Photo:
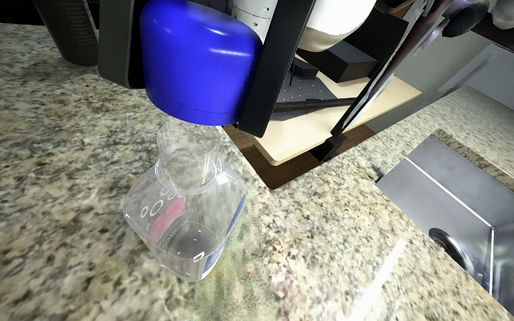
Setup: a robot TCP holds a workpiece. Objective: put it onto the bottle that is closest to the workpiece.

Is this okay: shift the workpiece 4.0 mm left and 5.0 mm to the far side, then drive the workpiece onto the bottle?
Not yet. Tilt the workpiece's top 3 deg left and 5 deg to the near side, pivoting on its lower end. Then make that move, and slide it straight on.
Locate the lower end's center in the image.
(202, 96)
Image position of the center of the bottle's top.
(190, 137)
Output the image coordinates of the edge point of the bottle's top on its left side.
(156, 135)
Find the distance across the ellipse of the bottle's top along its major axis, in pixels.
65 px
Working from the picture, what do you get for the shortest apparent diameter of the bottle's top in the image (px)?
43 px
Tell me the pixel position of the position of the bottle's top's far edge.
(191, 117)
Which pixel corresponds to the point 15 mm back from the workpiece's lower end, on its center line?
(208, 42)
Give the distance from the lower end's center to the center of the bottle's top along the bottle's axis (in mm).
23.7 mm
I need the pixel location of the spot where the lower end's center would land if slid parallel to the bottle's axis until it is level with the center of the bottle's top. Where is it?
(200, 146)
